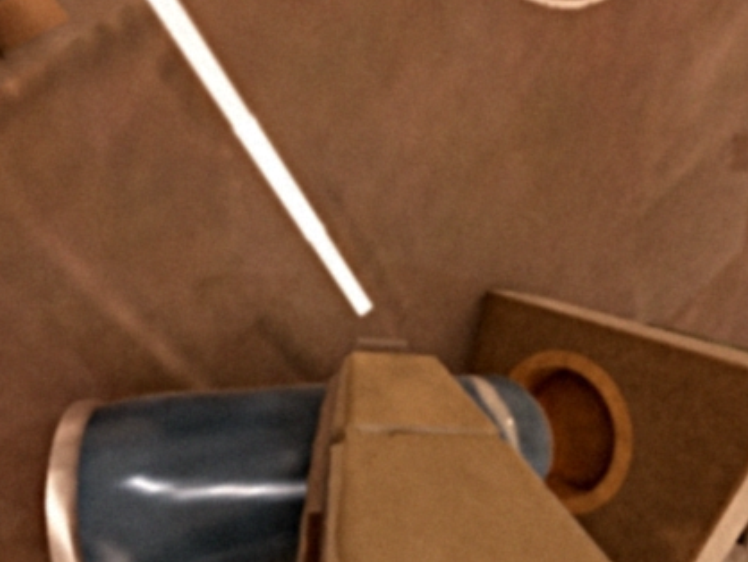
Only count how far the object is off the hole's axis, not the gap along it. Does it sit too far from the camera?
Yes.
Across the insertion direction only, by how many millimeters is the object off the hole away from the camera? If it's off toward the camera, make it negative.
+7 mm
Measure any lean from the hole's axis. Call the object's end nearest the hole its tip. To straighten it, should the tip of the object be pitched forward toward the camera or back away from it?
The tip should be pitched back away from the camera.
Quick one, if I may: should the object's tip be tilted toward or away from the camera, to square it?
Away
